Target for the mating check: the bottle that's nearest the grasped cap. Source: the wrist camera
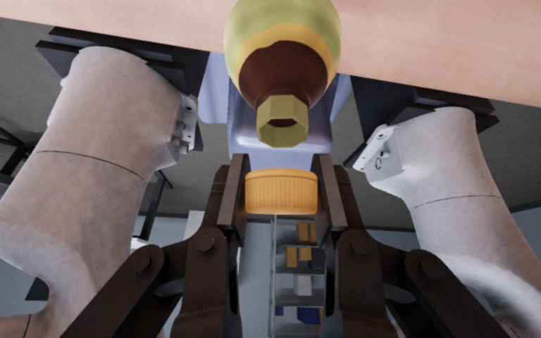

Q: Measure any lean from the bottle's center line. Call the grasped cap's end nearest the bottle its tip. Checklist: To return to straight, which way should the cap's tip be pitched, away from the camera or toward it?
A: The tip should be pitched 13° away from the camera.

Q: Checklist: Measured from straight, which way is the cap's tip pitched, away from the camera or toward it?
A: The tip is pitched 13° toward the camera.

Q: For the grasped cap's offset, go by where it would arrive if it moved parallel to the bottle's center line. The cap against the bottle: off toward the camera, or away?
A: away

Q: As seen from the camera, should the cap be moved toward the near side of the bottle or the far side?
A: near

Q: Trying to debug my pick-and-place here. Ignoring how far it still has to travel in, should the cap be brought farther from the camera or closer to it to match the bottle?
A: Closer
